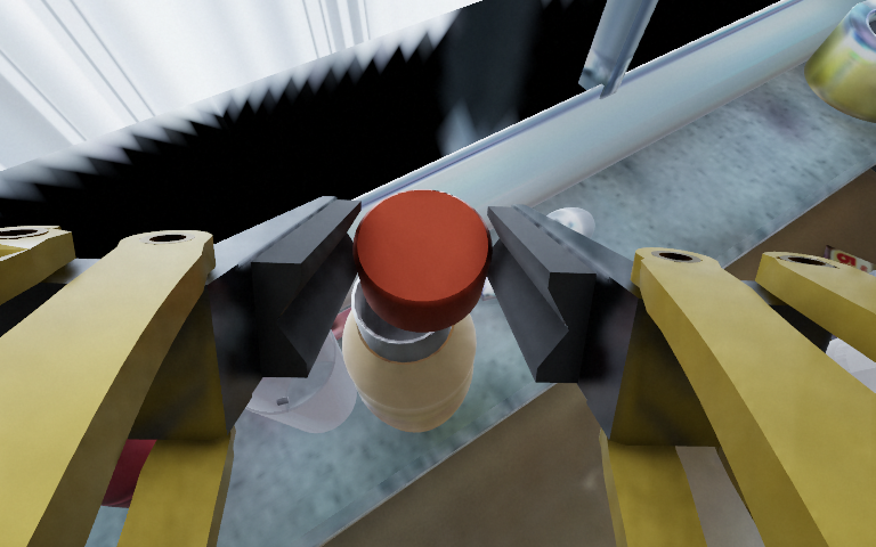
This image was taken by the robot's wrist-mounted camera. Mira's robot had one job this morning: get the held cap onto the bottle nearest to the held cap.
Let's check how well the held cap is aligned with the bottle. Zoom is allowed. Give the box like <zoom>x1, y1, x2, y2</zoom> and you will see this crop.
<zoom>280, 160, 550, 430</zoom>
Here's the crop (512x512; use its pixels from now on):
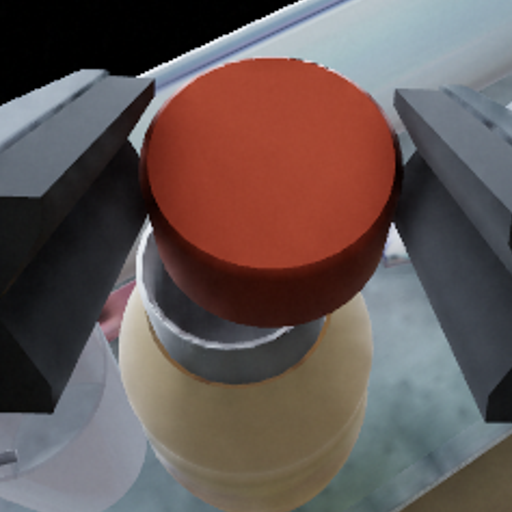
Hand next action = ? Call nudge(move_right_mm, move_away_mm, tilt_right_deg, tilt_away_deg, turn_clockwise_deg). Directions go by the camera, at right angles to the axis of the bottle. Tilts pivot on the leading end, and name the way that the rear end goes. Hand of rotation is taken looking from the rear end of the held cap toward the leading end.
nudge(-7.4, -1.7, -1, 1, 0)
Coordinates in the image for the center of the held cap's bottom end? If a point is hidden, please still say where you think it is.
(271, 217)
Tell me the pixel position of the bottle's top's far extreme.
(227, 176)
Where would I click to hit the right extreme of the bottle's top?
(331, 251)
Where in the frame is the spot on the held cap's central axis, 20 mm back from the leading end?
(272, 155)
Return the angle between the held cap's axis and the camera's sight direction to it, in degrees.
27.6°
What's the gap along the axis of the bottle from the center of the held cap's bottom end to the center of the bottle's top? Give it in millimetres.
12.1 mm
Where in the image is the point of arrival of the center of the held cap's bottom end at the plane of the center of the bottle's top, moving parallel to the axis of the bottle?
(272, 248)
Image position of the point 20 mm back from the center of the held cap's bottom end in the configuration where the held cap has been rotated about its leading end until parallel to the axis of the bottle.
(269, 154)
